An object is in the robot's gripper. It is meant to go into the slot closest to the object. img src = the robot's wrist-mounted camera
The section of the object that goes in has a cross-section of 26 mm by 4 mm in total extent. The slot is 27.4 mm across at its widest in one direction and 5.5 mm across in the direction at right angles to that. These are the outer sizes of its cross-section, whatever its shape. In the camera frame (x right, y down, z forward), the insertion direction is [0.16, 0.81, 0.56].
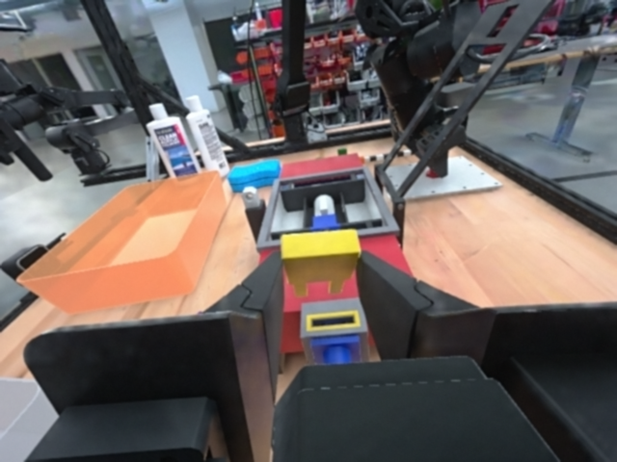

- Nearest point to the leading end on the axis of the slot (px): (327, 290)
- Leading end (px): (317, 294)
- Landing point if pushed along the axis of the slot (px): (323, 324)
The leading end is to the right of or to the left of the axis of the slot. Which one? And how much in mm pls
Left, 5.9 mm
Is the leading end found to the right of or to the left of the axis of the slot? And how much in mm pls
Left, 5.9 mm
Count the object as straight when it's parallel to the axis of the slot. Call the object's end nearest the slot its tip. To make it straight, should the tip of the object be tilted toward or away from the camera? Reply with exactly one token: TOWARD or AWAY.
TOWARD
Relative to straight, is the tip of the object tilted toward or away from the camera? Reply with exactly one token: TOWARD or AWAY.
AWAY
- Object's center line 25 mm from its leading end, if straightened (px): (311, 262)
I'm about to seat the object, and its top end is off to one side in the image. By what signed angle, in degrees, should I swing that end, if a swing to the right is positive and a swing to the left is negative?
-5°
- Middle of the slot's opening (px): (332, 320)
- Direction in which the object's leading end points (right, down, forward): [0.02, 0.53, 0.85]
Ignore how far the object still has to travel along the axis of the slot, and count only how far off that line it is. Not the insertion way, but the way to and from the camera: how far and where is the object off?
1.3 mm too close to the camera
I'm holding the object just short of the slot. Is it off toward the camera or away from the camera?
It's off toward the camera.
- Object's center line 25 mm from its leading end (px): (318, 278)
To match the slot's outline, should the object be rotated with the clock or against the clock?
with
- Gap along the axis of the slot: 28.7 mm
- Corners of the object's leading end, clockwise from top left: (296, 293), (338, 290), (339, 294), (297, 298)
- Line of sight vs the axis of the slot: 36°
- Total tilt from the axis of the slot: 25°
